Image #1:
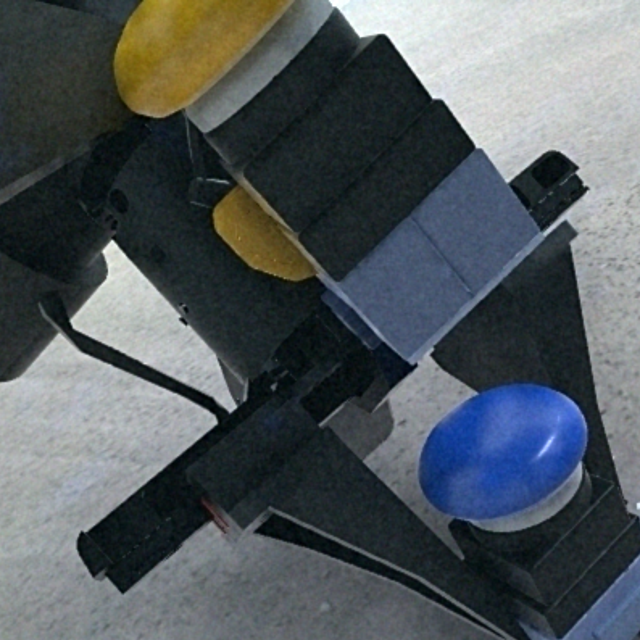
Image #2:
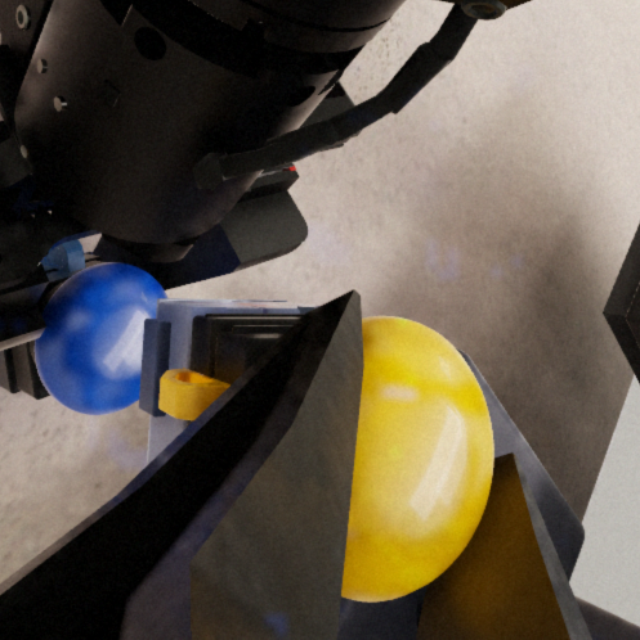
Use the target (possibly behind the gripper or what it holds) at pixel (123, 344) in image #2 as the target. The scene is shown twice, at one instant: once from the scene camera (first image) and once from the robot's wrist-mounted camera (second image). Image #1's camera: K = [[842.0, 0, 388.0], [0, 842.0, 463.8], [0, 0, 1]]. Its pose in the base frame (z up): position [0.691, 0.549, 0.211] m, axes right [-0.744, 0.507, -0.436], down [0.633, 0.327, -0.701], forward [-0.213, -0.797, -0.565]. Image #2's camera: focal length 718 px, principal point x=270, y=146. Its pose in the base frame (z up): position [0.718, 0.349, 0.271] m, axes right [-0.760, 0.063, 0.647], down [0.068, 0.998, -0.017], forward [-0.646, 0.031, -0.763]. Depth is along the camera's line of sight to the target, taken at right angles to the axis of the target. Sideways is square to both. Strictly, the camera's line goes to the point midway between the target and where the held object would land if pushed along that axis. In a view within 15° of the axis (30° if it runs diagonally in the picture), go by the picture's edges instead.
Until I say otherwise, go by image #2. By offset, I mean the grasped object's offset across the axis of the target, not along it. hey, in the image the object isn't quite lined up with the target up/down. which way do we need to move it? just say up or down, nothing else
up
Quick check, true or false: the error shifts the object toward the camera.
False
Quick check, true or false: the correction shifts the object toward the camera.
True
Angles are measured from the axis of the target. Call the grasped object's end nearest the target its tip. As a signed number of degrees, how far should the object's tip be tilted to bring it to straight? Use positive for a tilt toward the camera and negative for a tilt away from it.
+13°
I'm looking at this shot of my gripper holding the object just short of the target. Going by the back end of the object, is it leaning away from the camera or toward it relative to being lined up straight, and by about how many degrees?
Toward the camera, 13°
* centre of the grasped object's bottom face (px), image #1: x=435, y=286
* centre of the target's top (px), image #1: x=484, y=423
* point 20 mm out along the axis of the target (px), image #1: x=449, y=355
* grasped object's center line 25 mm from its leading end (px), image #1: x=355, y=190
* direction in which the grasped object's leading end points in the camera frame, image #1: [0.62, 0.61, 0.49]
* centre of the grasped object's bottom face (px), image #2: x=213, y=385
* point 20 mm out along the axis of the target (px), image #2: x=163, y=360
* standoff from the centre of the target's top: 36 mm
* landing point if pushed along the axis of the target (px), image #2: x=133, y=352
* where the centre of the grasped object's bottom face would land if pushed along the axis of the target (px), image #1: x=501, y=419
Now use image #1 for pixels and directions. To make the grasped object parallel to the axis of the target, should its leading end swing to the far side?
yes
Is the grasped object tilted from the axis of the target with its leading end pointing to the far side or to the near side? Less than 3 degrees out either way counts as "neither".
neither
